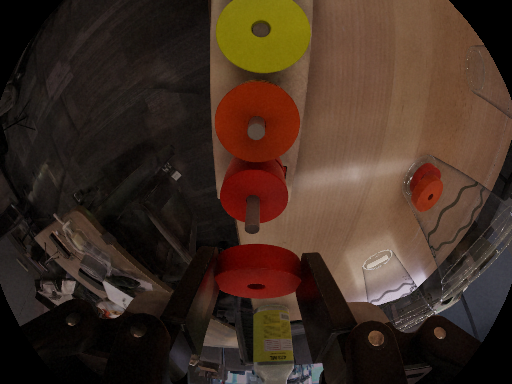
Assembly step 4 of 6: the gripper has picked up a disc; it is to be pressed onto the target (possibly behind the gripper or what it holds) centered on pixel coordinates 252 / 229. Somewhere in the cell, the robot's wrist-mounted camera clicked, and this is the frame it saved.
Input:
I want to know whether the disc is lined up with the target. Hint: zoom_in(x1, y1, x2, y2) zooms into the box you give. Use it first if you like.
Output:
zoom_in(200, 190, 330, 320)
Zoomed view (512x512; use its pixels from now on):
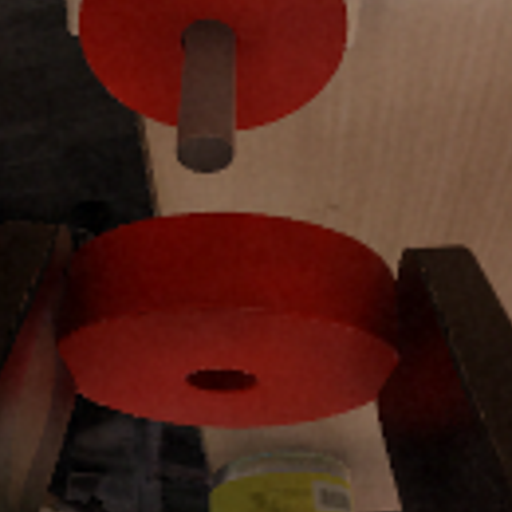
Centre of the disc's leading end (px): [228, 297]
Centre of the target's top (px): [205, 156]
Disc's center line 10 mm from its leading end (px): [225, 380]
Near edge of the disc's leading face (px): [233, 209]
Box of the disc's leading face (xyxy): [62, 208, 395, 356]
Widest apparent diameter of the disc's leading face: 333 px
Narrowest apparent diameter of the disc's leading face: 147 px
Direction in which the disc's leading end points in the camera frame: [0.03, -0.66, 0.75]
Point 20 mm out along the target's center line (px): [199, 306]
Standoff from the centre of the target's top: 13 mm
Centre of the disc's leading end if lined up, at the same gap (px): [201, 252]
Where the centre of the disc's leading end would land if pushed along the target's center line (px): [229, 204]
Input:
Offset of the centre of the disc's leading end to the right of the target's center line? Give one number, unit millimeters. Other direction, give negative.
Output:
3
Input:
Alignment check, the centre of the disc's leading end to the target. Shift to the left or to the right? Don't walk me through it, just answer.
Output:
Left
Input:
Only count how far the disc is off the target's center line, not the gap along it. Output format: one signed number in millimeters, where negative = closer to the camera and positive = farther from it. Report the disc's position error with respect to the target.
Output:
9
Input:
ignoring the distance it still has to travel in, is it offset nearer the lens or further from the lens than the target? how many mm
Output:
further from the lens, 9 mm
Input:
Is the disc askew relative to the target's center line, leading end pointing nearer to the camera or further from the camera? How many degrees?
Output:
5.5 deg nearer
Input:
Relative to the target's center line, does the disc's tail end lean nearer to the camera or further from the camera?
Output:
Further
